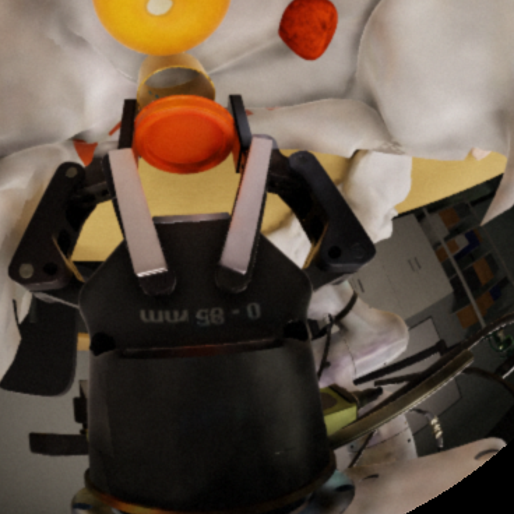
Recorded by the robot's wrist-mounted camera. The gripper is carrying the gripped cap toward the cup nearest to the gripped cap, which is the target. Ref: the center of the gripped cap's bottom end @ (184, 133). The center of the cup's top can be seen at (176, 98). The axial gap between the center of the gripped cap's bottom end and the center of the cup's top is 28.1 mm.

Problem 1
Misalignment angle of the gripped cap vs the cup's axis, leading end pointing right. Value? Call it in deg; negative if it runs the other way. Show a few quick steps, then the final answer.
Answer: Leading end at (184, 133)
10 mm back along its center line: (184, 147)
If it were straight, that would be at (187, 147)
The difference has a component of 2.4 px left
At about 2.04 px/mm, that's 2.4 / 2.04 = 1.2 mm
Its rear end leans asin(1.2 / 10) = 7° that way, so its leading end points right
=> 7
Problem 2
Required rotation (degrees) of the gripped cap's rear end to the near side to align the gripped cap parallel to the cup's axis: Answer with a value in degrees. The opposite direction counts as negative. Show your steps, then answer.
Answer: Leading end at (184, 133)
10 mm back along its center line: (184, 147)
If it were straight, that would be at (187, 147)
The difference has a component of 0.4 px to the near side
At about 1.35 px/mm, that's 0.4 / 1.35 = 0.3 mm
Its rear end leans asin(0.3 / 10) = 2° that way, so its leading end points to the far side
=> -2
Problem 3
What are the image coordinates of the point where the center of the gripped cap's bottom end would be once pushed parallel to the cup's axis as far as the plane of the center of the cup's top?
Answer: (178, 98)
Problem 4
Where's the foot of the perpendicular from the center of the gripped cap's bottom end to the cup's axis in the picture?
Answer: (183, 132)
